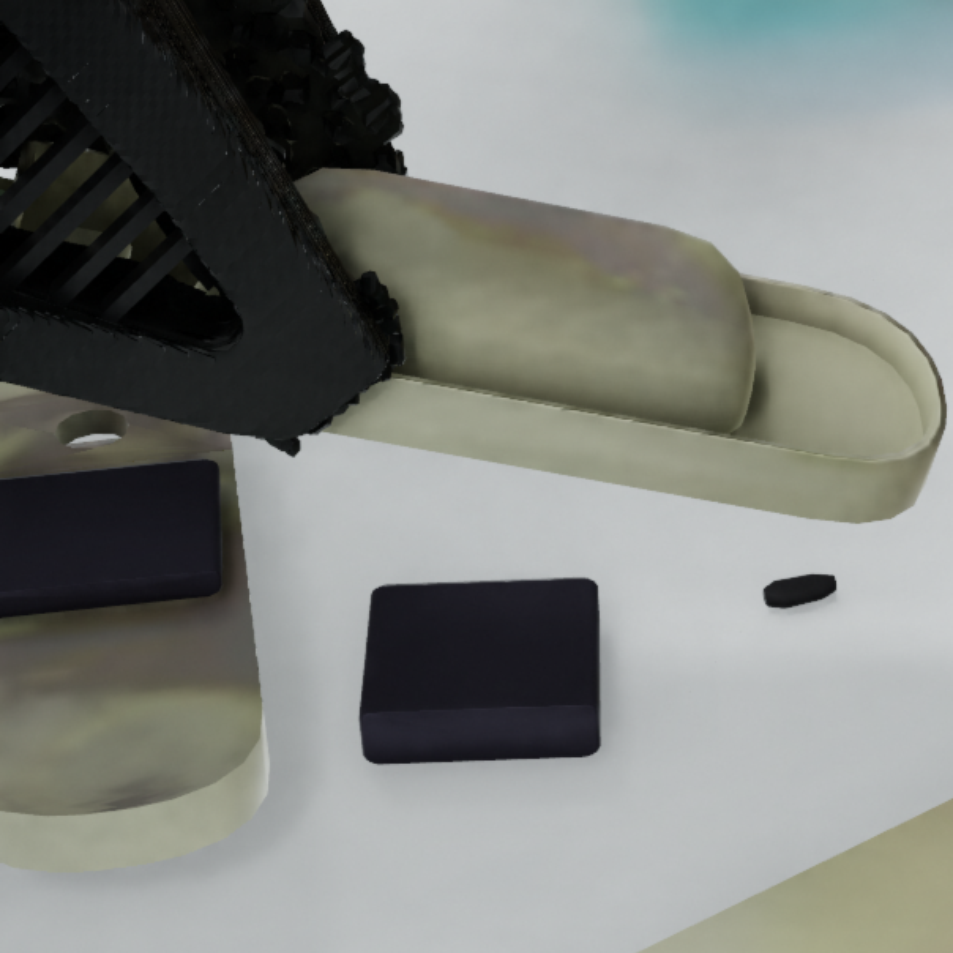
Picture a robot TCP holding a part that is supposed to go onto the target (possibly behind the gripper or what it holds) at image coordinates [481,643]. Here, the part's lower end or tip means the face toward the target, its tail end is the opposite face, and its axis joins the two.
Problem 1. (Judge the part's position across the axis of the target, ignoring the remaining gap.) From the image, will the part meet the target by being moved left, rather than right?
No
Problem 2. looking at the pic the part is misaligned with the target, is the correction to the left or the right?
to the right
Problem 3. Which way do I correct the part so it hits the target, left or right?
right
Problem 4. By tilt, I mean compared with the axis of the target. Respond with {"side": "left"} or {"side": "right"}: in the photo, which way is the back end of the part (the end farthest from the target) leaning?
{"side": "right"}
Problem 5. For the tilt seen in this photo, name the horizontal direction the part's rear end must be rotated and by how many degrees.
Left, 16°
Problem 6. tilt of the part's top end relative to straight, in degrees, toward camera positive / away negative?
+3°
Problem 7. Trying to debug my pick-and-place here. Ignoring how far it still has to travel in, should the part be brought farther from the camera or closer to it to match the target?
Farther
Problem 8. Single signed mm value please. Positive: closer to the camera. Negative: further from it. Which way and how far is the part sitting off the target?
7.5
